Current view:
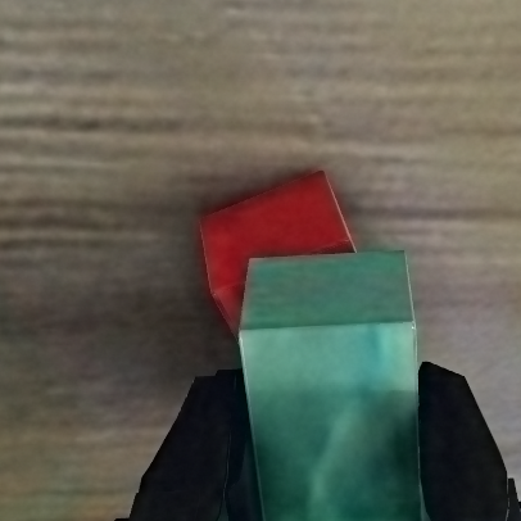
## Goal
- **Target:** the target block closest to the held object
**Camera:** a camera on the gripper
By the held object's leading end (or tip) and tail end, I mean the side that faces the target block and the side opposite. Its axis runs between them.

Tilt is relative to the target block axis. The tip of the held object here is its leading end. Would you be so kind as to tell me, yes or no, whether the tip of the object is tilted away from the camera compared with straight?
Yes
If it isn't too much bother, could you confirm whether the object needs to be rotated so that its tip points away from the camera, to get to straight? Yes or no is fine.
No
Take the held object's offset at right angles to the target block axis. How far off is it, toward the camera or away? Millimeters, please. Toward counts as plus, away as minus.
+3 mm
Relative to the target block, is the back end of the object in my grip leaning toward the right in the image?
No
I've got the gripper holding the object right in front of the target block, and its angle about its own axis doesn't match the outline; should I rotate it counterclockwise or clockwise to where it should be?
Rotate it 17° counterclockwise.
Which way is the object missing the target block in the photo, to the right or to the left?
It's missing it to the right.
